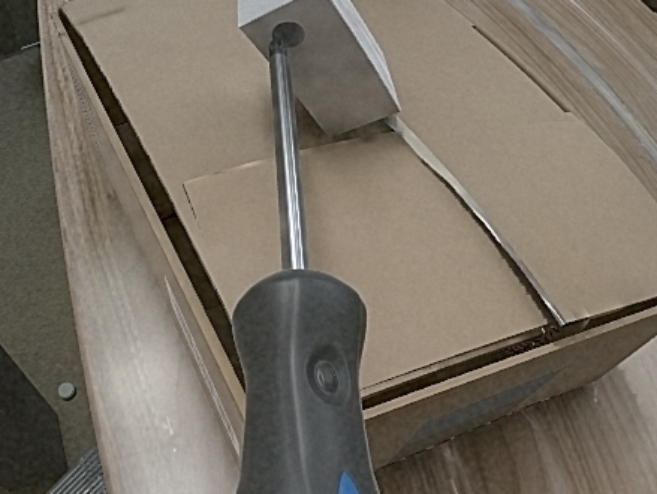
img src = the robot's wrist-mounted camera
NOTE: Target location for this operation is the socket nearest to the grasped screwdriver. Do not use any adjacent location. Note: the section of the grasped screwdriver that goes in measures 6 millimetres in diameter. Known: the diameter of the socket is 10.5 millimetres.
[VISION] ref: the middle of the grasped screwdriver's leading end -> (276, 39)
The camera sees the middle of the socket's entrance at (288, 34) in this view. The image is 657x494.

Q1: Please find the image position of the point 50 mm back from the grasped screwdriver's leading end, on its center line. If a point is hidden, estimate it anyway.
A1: (285, 131)
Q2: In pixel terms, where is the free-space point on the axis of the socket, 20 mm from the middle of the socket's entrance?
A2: (292, 66)
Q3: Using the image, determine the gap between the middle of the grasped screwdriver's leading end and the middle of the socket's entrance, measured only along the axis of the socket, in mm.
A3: 3.0 mm
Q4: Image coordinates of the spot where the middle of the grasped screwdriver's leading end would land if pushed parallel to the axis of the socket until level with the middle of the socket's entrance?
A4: (276, 35)
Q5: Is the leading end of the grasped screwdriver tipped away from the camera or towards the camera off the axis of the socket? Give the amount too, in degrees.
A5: 0°
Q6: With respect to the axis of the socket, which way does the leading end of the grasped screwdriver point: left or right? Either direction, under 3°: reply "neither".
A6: neither
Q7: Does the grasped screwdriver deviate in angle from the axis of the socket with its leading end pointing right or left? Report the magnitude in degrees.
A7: 0°
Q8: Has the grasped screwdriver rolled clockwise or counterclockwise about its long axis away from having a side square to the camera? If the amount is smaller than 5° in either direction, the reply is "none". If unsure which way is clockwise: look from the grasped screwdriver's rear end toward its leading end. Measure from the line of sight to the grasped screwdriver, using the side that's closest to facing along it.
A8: Counterclockwise
